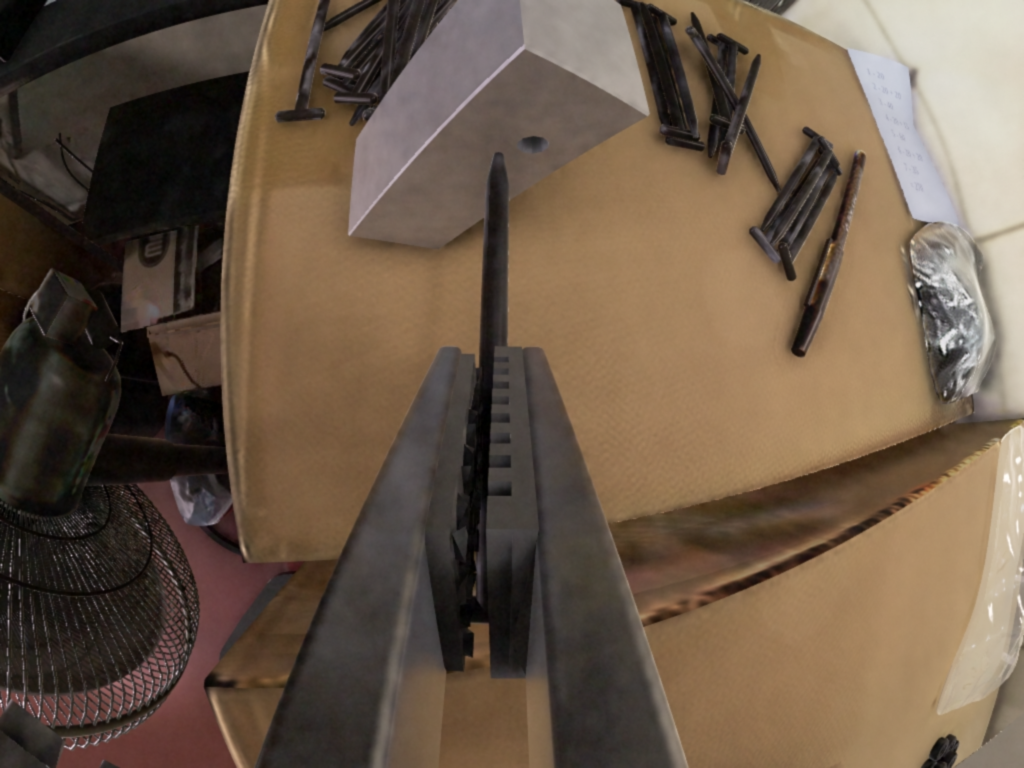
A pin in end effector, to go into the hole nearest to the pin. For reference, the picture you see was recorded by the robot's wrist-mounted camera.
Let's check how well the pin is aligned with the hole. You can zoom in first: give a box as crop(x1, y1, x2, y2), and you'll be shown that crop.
crop(370, 70, 600, 300)
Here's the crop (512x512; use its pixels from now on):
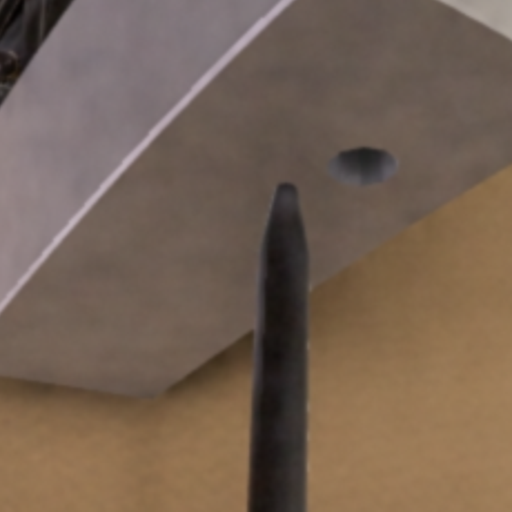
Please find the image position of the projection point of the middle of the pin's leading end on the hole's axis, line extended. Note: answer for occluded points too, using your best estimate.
(365, 198)
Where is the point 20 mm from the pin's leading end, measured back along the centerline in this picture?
(281, 364)
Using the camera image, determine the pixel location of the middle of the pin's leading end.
(286, 185)
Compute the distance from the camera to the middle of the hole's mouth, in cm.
10.5 cm
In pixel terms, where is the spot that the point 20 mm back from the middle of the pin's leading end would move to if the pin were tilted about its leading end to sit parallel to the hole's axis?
(295, 376)
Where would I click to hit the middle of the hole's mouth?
(362, 167)
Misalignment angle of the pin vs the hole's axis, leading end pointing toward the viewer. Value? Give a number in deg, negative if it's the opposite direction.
-7.0
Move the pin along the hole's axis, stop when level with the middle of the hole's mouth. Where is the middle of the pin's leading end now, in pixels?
(284, 153)
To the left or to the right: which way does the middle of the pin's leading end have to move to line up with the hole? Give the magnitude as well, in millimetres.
right, 7.4 mm
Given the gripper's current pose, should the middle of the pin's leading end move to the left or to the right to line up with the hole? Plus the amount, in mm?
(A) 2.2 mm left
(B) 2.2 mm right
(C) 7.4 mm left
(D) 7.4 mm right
D
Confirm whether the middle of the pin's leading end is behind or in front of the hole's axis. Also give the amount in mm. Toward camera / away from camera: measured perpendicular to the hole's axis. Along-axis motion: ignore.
in front, 3.1 mm
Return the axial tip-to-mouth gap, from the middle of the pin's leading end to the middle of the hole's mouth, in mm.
3.7 mm
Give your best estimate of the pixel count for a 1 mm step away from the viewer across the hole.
5.5
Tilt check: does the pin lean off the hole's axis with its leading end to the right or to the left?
right
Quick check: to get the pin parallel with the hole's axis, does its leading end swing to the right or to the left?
left
